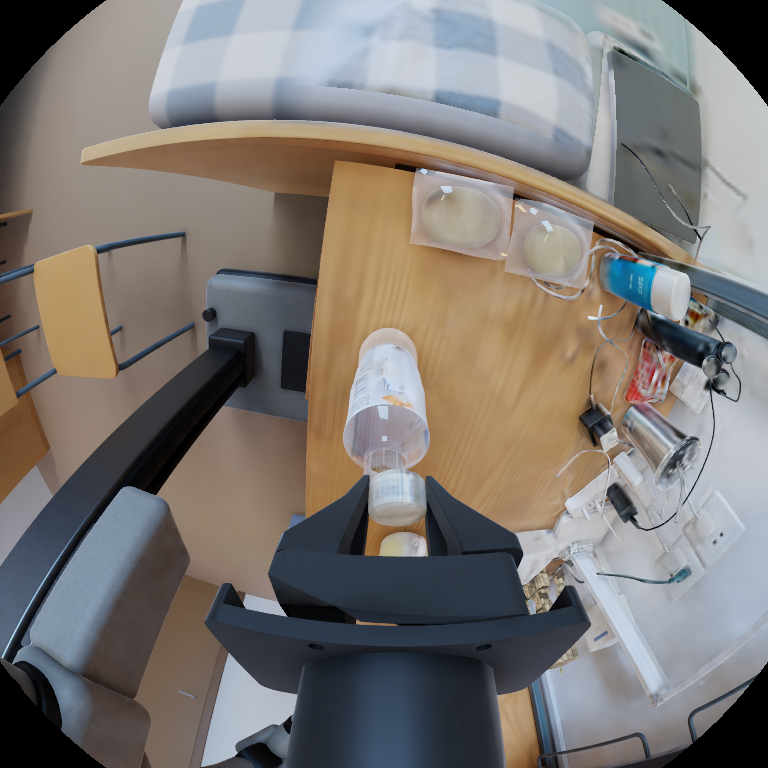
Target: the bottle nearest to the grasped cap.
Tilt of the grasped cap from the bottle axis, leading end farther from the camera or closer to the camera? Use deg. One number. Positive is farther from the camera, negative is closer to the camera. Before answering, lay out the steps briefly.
If it were straight, the grasped cap would be seen about 45° from end-on
It's seen about 57° from end-on
Its rear end leans 57 - 45 = 12° farther from the camera, so its leading end points closer to the camera
=> -12
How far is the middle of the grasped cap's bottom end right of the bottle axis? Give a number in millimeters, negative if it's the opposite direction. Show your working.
Leading end at [396, 483], bottle at [383, 479]
Gap along the axis ≈ 16.3 mm
Pushed straight on, it lands at [396, 462]
Its miss has a component of 12.8 px right
Scale that way ≈ 1.75 px/mm
Offset = 12.8 / 1.75 = 7.3 mm
=> +7.3
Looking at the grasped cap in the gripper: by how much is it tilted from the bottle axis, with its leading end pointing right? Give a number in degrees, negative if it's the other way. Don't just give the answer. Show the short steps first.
Leading end at [396, 483]
10 mm back along its center line: [397, 499]
If it were straight, that would be at [397, 496]
The difference has a component of 0.3 px right
At about 2.0 px/mm, that's 0.3 / 2.0 = 0.2 mm
Its rear end leans asin(0.2 / 10) = 1° that way, so its leading end points left
=> -1
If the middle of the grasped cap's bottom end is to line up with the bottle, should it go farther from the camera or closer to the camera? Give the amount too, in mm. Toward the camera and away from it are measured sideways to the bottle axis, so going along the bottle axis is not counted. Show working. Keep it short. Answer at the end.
Leading end at [396, 483], bottle at [383, 479]
Gap along the axis ≈ 16.3 mm
Pushed straight on, it lands at [396, 462]
Its miss has a component of 16.3 px closer to the camera
Scale that way ≈ 1.27 px/mm
Offset = 16.3 / 1.27 = 12.8 mm
=> Farther, 12.8 mm
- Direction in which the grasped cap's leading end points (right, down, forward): [0.00, -0.63, 0.77]
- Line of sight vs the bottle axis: 44 degrees
